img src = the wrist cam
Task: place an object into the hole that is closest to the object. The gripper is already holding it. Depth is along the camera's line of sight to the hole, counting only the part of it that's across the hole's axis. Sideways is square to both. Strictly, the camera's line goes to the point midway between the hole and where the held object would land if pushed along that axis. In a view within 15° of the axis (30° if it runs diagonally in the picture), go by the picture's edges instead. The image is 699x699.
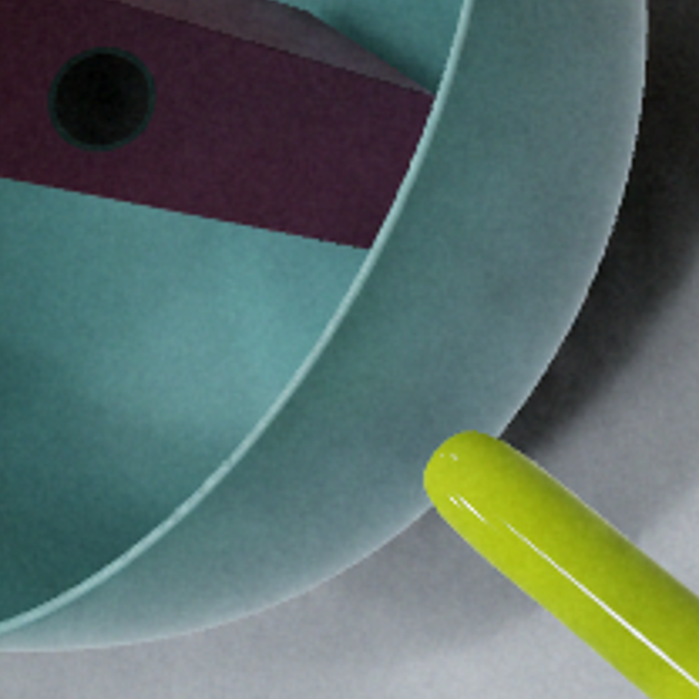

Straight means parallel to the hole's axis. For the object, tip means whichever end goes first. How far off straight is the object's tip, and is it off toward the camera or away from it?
15.2°, toward the camera
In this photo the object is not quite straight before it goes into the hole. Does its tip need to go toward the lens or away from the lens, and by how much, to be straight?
Away from the lens, 15.2°
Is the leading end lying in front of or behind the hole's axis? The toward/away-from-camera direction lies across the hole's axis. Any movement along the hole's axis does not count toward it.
Behind
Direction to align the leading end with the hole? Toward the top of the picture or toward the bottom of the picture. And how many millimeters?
6.3 mm up
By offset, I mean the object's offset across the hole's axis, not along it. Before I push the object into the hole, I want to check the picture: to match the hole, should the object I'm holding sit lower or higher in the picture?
higher
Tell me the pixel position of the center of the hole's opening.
(103, 100)
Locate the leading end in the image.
(448, 458)
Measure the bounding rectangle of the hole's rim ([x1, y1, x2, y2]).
[55, 53, 149, 145]
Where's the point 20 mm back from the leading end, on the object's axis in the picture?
(574, 562)
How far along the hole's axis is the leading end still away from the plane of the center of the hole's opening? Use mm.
84.7 mm
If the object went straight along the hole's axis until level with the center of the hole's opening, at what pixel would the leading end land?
(109, 165)
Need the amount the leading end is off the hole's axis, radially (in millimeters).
9.7
